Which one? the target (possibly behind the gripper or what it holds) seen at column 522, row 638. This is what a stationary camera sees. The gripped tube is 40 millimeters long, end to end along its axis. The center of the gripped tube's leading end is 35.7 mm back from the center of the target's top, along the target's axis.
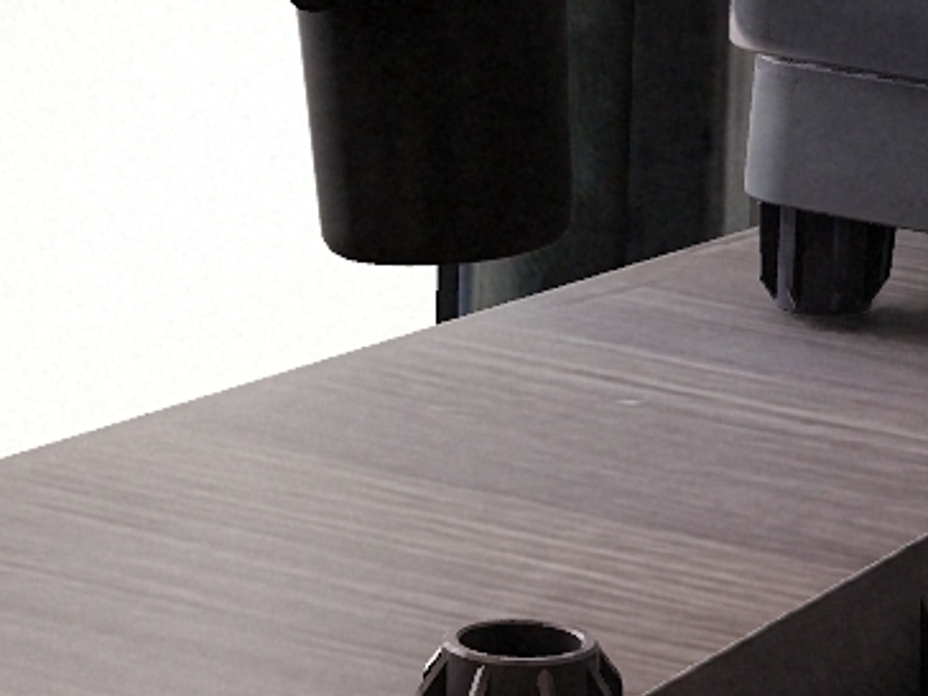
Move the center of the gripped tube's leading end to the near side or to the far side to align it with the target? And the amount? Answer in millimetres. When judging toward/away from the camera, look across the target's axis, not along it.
Near side, 3.6 mm
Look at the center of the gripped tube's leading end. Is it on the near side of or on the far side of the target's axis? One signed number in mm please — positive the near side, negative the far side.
-3.6
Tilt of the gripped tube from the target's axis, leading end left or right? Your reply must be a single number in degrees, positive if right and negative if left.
5
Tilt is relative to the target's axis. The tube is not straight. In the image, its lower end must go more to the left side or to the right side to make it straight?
left
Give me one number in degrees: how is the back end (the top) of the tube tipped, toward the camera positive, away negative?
-2°
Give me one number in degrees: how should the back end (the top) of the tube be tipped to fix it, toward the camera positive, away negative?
+2°
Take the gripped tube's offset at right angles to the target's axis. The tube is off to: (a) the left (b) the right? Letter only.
a
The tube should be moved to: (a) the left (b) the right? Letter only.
b
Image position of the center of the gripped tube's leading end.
(448, 242)
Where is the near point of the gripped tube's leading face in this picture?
(446, 267)
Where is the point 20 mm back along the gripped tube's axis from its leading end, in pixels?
(433, 20)
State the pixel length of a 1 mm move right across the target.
11.0
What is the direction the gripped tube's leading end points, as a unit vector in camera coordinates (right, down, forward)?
[0.07, 0.96, 0.26]
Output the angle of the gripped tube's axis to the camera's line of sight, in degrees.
79°
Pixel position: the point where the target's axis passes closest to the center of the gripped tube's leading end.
(533, 253)
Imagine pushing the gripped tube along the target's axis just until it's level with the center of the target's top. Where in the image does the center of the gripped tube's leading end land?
(438, 624)
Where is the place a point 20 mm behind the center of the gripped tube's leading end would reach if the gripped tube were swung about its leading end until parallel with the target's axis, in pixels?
(453, 21)
